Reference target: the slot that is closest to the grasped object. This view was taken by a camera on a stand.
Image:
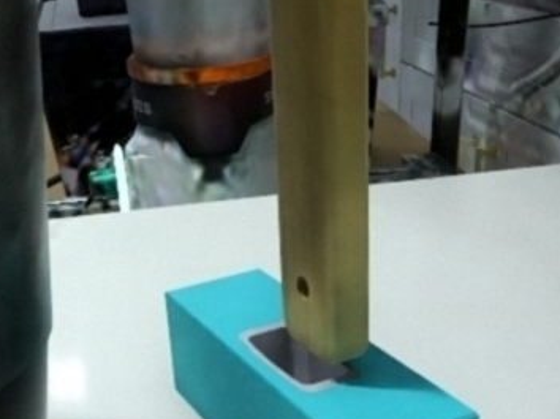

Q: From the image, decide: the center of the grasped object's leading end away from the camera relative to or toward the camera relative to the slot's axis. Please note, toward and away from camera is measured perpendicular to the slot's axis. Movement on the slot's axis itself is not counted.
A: Toward

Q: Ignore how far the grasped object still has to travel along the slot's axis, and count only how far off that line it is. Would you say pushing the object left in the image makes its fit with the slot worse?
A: No

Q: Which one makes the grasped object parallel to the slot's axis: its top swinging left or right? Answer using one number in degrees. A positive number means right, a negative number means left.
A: +1

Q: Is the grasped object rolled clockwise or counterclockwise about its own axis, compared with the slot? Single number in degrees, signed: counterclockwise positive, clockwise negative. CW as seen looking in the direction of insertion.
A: -1

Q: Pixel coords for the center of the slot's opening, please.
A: (295, 354)

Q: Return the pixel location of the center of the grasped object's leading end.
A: (322, 347)

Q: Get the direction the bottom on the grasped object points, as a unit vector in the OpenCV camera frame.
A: [0.09, 0.88, 0.47]

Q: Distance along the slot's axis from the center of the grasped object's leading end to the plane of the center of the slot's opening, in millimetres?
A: 3 mm

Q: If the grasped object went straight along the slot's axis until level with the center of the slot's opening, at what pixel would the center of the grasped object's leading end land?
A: (323, 357)

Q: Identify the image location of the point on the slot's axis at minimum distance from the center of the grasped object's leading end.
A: (294, 343)
